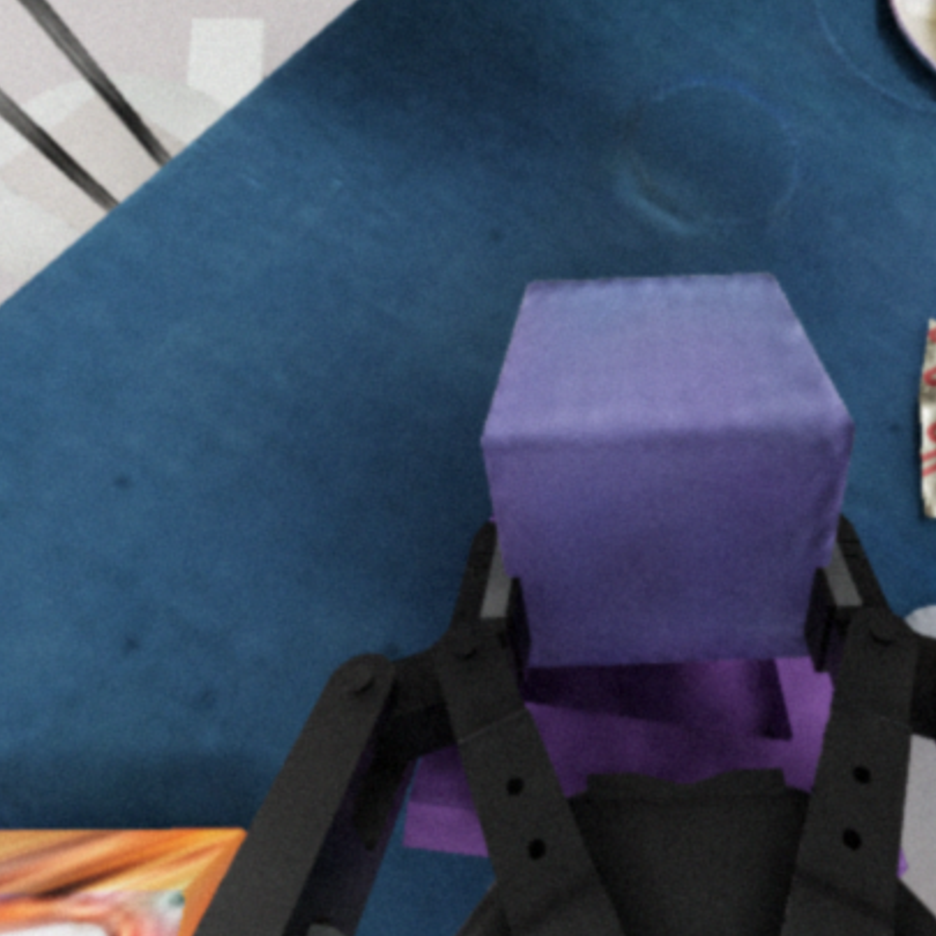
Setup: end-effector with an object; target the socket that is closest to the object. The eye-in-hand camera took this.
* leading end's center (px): (657, 551)

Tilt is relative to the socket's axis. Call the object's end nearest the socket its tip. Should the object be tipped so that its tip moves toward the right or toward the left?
Its tip should move toward the left.

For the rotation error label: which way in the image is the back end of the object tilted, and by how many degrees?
Left, 13°
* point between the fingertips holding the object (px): (660, 522)

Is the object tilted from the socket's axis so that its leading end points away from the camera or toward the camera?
away

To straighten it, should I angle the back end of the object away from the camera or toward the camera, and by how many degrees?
Away from the camera, 8 degrees

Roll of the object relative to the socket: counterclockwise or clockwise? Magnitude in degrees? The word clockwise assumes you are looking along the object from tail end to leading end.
1 degree counterclockwise
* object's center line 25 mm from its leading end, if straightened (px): (679, 483)
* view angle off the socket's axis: 45 degrees

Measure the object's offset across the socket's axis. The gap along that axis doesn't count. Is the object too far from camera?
Yes

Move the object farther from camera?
No
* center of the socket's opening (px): (645, 598)
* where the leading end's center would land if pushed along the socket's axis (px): (646, 584)
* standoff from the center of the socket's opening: 14 mm
